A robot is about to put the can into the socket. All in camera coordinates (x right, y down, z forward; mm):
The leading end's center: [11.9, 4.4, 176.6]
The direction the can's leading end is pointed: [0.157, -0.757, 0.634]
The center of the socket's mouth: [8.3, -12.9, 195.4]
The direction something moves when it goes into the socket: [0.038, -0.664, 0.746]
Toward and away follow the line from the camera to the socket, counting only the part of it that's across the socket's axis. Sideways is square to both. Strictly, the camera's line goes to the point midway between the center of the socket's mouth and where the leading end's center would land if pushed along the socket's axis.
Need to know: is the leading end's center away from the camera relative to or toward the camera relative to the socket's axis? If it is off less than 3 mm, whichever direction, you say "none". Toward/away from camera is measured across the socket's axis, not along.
none
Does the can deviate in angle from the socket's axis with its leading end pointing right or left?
right
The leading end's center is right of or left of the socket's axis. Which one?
right
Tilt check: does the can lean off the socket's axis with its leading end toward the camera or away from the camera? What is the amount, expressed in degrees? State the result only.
toward, 8.1°
